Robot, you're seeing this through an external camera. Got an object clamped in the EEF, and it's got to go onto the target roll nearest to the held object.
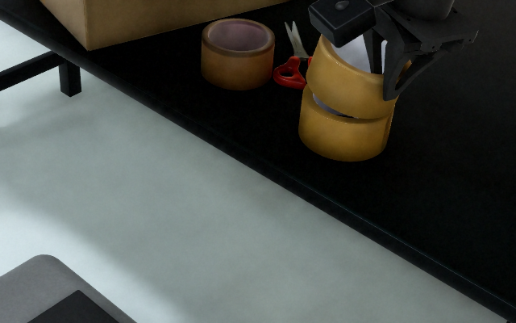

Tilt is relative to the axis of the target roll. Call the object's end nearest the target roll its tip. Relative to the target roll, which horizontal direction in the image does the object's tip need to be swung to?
Right
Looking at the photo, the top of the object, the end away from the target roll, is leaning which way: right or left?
right
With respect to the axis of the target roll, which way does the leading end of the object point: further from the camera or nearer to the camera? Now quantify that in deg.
Further, 1°
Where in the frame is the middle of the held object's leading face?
(350, 88)
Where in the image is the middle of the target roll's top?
(348, 97)
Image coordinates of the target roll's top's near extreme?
(344, 123)
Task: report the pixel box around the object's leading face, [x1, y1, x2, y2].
[305, 60, 393, 119]
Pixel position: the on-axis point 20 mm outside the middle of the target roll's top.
(351, 80)
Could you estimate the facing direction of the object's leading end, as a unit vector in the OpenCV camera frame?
[-0.27, 0.72, 0.64]
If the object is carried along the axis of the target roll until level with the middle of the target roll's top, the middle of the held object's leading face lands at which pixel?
(348, 97)
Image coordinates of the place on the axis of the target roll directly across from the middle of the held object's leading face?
(350, 88)
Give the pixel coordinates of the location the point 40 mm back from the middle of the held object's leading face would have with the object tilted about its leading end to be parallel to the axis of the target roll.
(355, 54)
